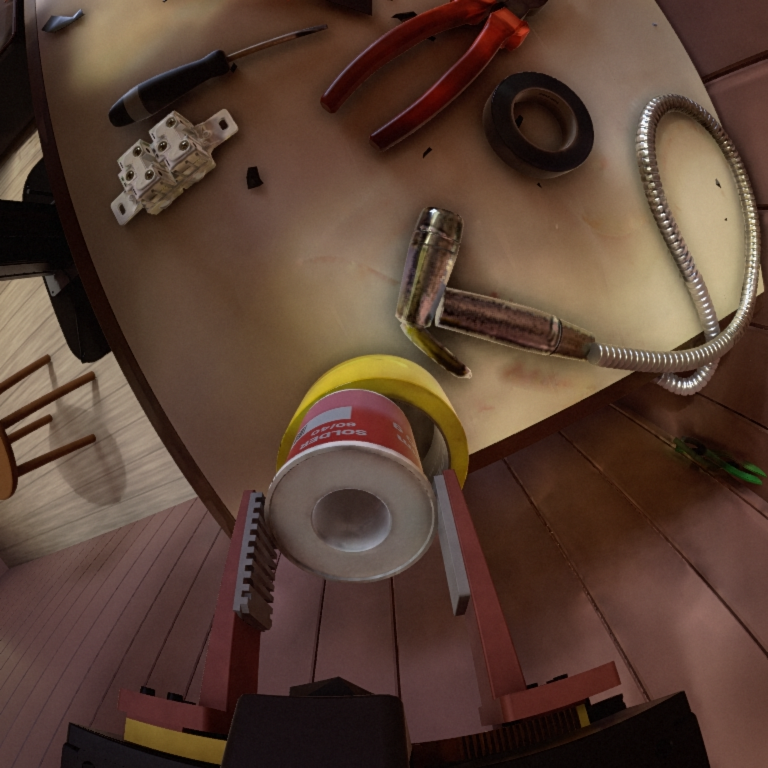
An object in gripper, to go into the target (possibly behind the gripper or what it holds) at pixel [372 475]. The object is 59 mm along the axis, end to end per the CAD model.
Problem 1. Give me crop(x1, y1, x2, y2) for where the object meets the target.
crop(160, 210, 520, 570)
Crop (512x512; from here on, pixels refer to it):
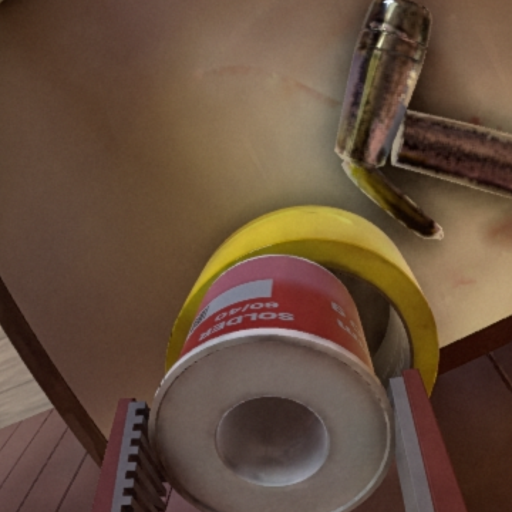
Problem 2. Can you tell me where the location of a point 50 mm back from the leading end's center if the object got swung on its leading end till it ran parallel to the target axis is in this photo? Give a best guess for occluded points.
(268, 423)
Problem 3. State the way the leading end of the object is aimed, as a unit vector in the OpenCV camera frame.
[-0.04, -0.29, 0.96]
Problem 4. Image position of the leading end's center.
(278, 332)
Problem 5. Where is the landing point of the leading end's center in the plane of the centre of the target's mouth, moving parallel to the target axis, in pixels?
(279, 316)
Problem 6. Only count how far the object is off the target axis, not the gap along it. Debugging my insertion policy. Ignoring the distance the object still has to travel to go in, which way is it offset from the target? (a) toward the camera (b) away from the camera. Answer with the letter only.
a
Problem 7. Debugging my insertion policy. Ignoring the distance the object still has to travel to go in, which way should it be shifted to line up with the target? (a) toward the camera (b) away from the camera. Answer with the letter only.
b
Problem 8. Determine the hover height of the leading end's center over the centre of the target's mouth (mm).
11.9 mm
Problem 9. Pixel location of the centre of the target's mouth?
(301, 377)
